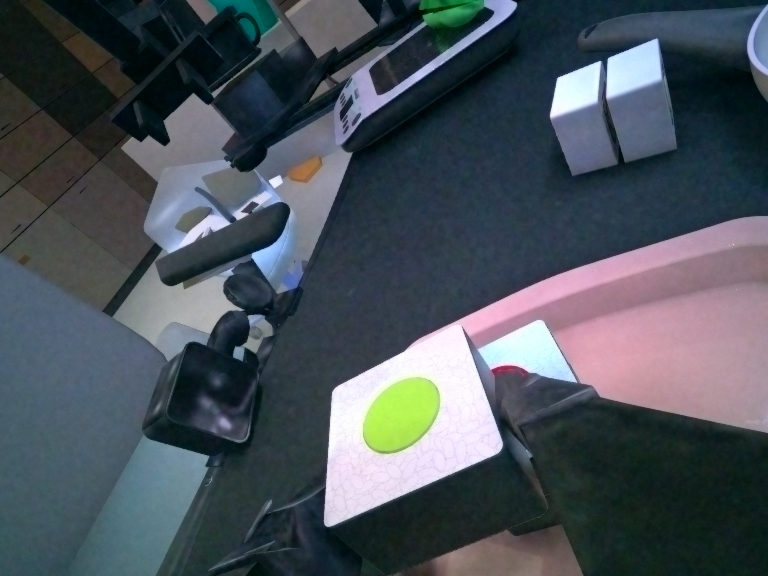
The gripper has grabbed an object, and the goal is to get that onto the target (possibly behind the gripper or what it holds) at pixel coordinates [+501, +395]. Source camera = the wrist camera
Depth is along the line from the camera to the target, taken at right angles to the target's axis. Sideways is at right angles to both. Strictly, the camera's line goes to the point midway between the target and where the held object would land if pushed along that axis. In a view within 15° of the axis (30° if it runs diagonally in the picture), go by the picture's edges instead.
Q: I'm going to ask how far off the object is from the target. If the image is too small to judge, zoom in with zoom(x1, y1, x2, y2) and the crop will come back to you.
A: zoom(250, 146, 680, 576)
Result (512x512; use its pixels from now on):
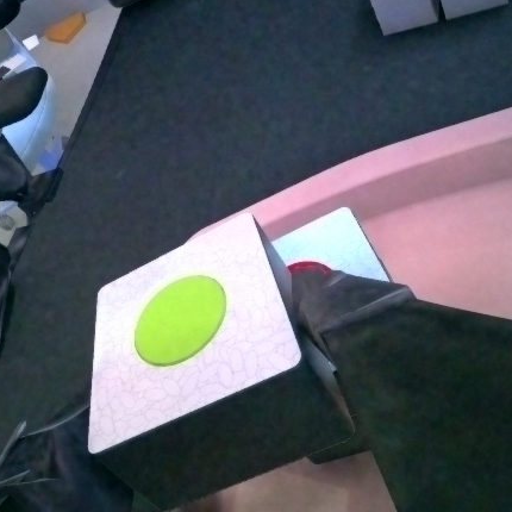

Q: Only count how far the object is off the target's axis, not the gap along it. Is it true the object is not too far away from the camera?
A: Yes

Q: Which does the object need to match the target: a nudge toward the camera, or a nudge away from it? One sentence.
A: It needs a nudge away from the camera.

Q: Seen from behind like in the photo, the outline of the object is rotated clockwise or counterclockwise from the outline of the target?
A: counterclockwise

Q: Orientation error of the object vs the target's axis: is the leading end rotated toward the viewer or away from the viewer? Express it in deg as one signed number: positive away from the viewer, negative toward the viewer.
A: -7

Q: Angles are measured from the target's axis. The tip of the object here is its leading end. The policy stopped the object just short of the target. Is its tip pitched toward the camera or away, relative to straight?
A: Its tip is pitched toward the camera.
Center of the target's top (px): (300, 296)
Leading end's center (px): (234, 383)
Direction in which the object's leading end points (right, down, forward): [0.53, 0.72, 0.45]
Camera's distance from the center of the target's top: 12.5 cm
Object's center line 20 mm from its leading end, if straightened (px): (181, 336)
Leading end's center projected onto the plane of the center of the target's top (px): (256, 401)
